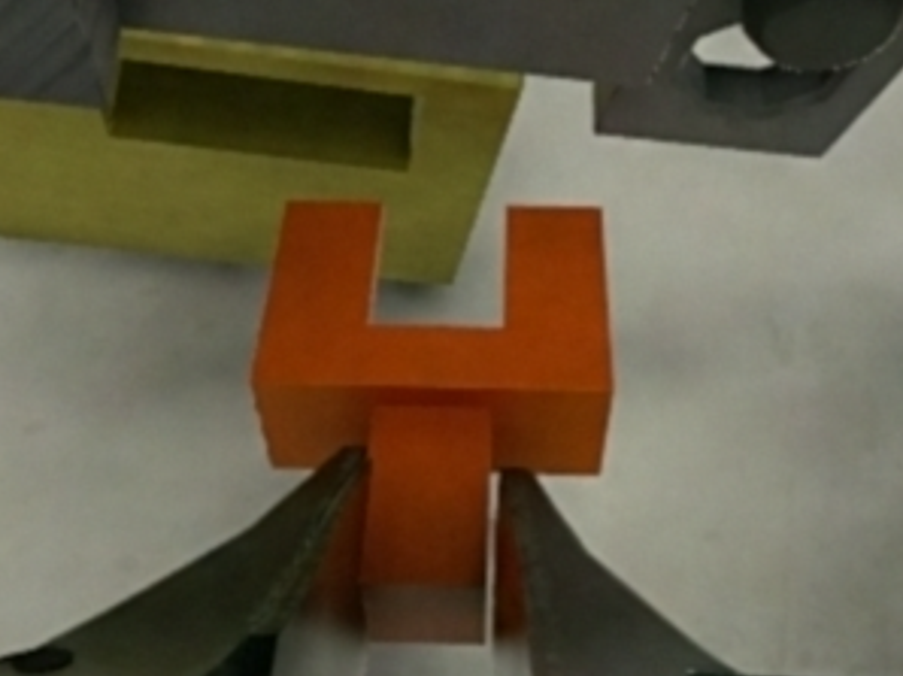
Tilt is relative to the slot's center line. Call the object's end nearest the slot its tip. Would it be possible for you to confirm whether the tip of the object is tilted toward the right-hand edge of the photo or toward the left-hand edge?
It is tilted toward the right-hand edge.
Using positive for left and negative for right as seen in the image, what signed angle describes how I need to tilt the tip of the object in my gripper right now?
2°
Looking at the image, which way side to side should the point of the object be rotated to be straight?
Left
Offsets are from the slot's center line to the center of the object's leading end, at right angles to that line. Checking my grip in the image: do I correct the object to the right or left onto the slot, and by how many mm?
Left, 32 mm
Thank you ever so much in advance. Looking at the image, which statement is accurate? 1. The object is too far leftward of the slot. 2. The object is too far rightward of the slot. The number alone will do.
2
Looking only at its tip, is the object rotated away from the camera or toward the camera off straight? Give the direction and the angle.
Away from the camera, 18°
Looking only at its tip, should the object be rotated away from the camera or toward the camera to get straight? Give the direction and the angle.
Toward the camera, 18°
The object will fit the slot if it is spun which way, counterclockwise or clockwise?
clockwise
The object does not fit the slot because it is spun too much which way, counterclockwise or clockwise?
counterclockwise
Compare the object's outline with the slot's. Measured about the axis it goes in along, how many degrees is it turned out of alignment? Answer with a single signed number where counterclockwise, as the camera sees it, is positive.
+10 degrees
